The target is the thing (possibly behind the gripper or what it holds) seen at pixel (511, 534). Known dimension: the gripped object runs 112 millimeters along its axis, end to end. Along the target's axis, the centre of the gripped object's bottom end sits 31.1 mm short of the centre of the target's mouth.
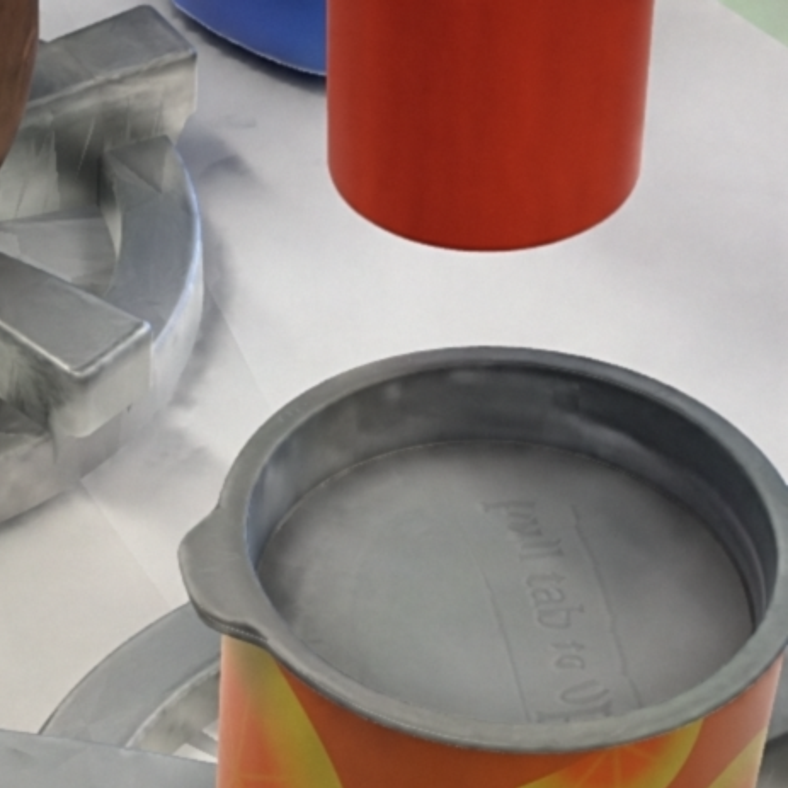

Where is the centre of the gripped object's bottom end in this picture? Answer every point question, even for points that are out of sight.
x=482, y=171
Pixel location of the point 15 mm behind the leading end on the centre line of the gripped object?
x=487, y=52
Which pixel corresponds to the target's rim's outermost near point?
x=492, y=726
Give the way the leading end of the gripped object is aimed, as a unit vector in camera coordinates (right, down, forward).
[0.04, 0.75, 0.66]
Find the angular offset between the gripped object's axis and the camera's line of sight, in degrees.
58 deg
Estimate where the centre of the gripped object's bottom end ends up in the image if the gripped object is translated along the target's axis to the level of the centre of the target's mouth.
x=462, y=386
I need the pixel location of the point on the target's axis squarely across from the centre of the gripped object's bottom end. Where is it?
x=536, y=319
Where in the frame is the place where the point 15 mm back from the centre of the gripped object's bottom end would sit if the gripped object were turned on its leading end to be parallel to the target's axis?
x=493, y=58
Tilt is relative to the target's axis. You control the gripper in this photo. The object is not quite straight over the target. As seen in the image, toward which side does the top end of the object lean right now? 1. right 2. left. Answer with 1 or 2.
2
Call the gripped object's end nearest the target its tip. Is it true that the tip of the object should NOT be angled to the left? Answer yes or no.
no
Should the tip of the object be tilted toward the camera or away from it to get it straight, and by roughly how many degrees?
Away from the camera, 4°
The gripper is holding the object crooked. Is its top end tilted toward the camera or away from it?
away
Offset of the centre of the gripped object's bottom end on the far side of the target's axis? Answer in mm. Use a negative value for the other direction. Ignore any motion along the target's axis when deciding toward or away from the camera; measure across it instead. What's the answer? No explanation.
+24.4
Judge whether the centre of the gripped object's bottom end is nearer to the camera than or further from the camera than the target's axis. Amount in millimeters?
Further, 24.4 mm
